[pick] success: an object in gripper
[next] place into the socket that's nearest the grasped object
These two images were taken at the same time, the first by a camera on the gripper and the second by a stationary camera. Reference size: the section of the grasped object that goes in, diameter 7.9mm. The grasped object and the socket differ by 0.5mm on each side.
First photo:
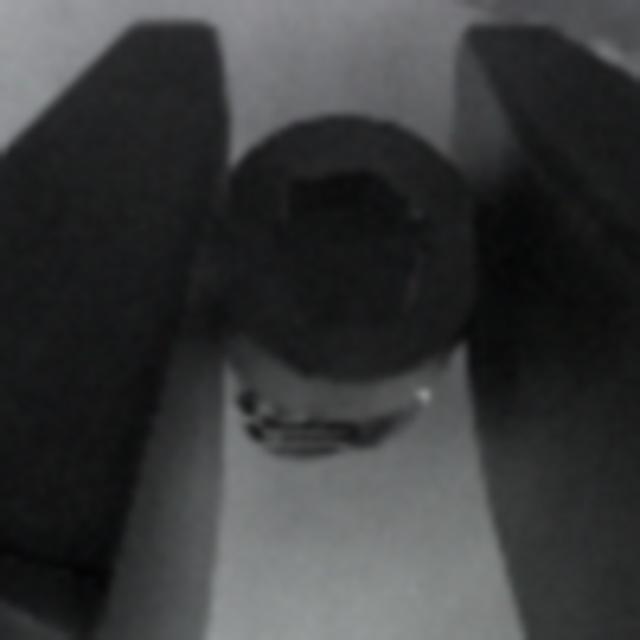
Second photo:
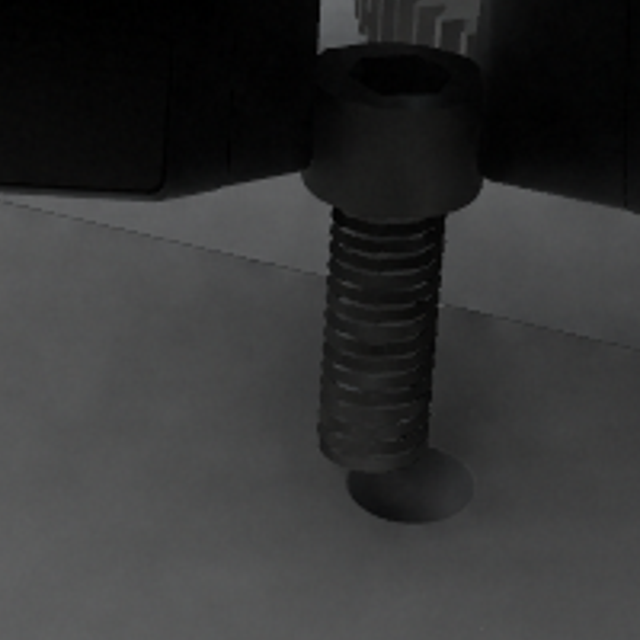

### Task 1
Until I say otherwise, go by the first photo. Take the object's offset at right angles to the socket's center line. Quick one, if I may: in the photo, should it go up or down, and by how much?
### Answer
Up, 1.7 mm
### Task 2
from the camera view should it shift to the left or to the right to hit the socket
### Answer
to the right
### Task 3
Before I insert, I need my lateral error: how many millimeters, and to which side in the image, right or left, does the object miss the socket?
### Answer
3.0 mm, left
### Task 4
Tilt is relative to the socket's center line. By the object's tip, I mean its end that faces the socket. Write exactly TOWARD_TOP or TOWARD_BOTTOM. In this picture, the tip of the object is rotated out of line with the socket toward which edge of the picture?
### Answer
TOWARD_BOTTOM
